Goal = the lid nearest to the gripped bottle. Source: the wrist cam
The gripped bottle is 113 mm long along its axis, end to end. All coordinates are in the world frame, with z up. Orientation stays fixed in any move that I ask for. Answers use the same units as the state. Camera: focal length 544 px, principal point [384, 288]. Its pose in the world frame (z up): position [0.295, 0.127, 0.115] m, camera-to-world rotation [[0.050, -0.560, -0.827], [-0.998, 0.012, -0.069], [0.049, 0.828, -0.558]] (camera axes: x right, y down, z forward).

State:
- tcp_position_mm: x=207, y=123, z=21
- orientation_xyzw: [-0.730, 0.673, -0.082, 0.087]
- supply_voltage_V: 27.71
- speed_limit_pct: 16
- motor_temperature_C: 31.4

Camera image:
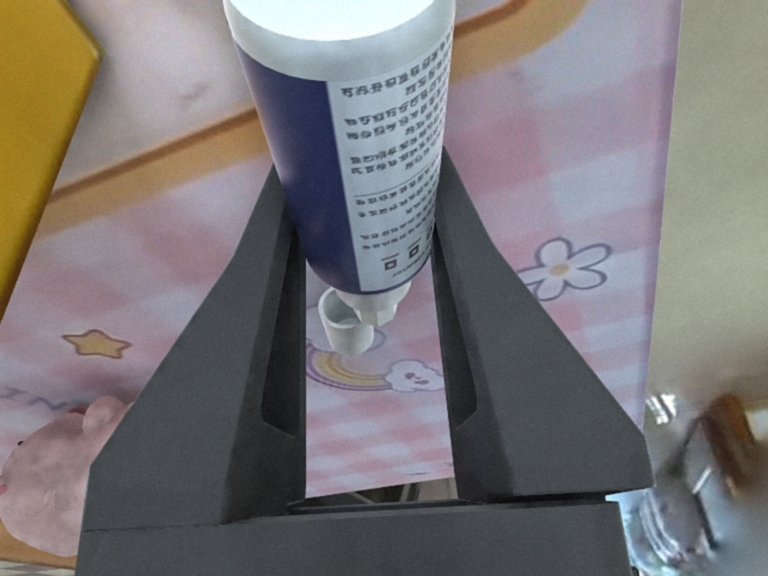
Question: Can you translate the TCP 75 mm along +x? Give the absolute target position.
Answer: x=282, y=123, z=21
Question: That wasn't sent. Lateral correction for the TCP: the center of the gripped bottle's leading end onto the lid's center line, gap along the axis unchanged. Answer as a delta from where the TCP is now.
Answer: x=-1, y=11, z=-8
